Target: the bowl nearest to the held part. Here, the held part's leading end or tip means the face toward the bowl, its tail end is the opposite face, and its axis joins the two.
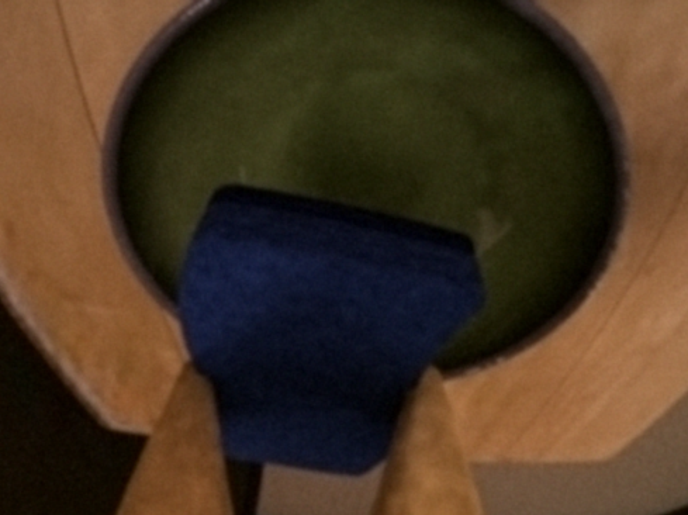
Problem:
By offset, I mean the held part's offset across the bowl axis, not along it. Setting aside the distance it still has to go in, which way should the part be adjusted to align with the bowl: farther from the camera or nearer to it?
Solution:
Nearer

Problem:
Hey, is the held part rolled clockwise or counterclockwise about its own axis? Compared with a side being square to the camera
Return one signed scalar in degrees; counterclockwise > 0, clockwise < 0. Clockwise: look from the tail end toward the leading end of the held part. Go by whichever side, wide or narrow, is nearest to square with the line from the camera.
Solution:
-2

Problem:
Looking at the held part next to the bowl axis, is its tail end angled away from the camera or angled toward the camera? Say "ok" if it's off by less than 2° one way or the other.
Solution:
ok

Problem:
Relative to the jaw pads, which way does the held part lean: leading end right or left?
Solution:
right

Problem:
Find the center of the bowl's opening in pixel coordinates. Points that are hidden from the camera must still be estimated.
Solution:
[365, 245]

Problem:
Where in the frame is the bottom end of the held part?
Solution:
[312, 344]

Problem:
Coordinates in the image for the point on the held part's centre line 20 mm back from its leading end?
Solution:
[306, 396]

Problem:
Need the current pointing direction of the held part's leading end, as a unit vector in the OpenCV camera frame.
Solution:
[0.11, -0.78, 0.61]

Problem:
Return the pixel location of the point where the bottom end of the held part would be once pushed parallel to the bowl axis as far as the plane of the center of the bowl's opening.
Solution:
[323, 258]

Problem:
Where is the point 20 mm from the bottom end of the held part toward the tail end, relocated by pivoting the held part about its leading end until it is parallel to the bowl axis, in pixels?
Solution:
[306, 397]

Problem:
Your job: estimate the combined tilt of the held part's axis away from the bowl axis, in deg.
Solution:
1°
